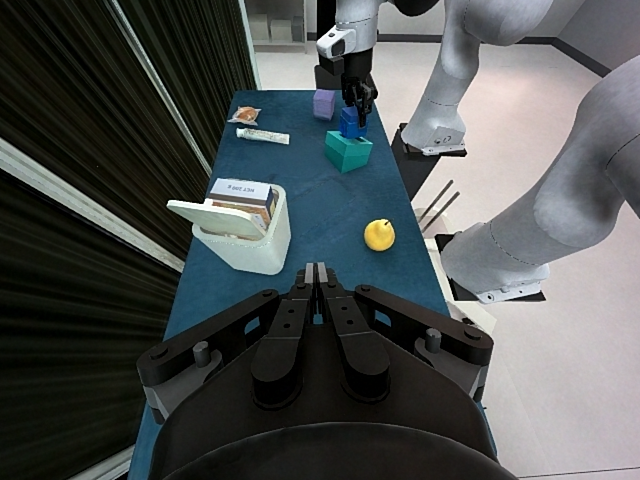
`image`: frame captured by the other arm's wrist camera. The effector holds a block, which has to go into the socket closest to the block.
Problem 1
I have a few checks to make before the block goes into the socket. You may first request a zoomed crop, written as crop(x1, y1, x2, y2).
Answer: crop(320, 80, 420, 180)
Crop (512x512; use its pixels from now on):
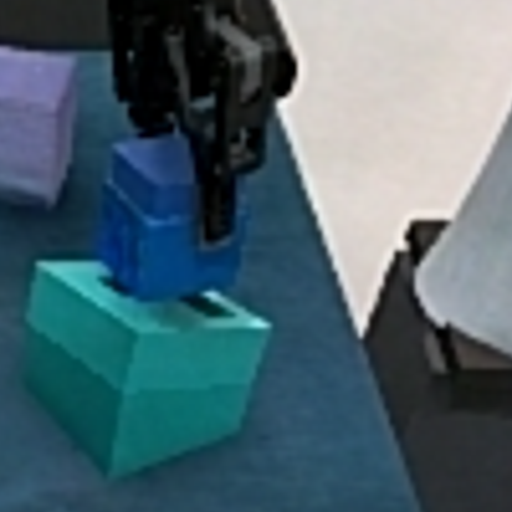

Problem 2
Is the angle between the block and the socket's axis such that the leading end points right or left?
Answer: Right

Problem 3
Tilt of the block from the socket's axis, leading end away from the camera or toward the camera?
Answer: Away

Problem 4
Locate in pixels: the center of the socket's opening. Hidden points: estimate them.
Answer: (167, 297)

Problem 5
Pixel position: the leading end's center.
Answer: (164, 269)

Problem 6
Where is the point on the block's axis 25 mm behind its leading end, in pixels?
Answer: (170, 225)

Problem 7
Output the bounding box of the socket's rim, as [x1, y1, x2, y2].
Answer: [94, 277, 241, 320]

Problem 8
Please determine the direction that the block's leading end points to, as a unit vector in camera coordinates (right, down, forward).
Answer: [-0.02, 0.60, 0.80]

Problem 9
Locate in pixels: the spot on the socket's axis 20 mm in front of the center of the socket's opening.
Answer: (177, 261)

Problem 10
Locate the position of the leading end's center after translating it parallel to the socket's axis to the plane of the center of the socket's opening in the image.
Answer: (159, 289)

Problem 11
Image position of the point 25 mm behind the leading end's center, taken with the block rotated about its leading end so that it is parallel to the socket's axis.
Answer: (176, 223)
